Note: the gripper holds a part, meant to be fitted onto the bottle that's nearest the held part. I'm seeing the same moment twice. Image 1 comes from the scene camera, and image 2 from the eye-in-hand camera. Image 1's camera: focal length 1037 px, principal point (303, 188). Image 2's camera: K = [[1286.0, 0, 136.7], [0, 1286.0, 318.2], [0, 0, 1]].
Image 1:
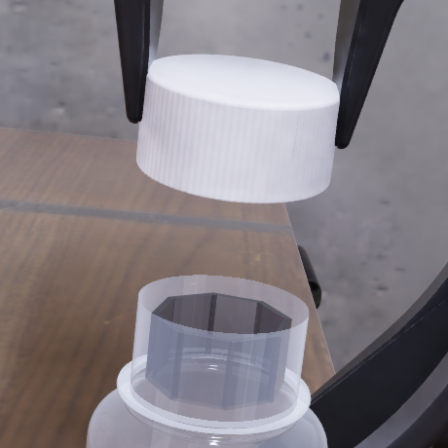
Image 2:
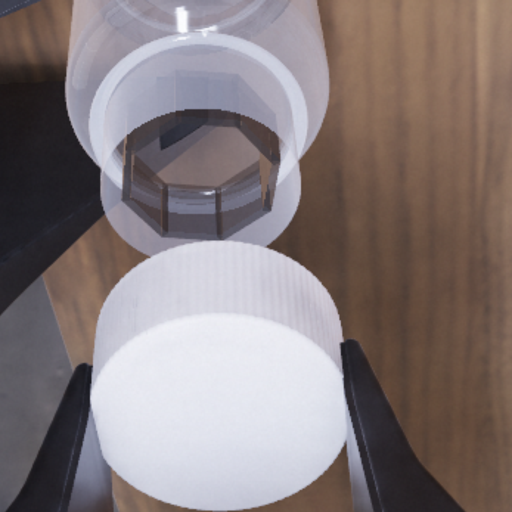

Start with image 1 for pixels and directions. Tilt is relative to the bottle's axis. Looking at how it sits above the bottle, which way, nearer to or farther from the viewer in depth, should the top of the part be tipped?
Away from the viewer

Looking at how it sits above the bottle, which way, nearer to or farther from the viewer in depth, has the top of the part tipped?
Toward the viewer

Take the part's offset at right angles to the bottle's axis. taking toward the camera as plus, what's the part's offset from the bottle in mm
-10.4 mm

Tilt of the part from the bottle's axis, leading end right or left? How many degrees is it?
Left, 1°
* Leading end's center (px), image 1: (233, 168)
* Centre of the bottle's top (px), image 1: (222, 315)
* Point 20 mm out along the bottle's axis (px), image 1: (233, 211)
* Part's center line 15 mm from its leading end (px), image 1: (243, 92)
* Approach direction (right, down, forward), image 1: [-0.12, 0.97, 0.21]
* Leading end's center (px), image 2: (218, 341)
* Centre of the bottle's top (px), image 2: (200, 181)
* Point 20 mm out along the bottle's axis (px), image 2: (204, 265)
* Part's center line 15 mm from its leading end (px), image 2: (219, 407)
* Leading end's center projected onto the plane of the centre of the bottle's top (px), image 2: (212, 230)
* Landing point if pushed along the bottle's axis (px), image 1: (220, 297)
